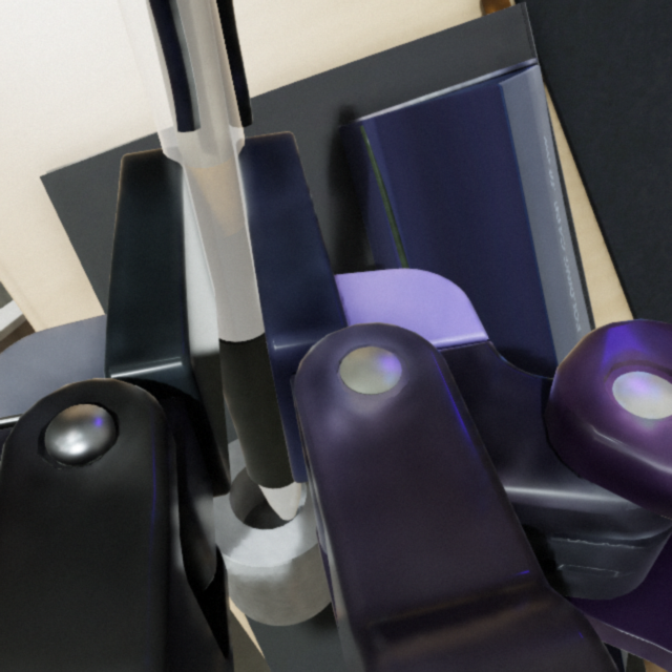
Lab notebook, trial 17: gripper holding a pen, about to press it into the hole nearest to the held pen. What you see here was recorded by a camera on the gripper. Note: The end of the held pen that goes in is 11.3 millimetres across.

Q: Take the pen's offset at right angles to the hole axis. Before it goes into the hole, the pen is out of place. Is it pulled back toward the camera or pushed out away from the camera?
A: Pulled back
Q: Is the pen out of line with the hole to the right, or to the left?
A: right
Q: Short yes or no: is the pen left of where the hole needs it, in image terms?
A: No
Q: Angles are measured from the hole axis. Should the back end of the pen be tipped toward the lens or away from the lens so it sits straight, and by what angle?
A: Toward the lens, 6°
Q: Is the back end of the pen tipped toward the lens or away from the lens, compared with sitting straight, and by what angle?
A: Away from the lens, 6°
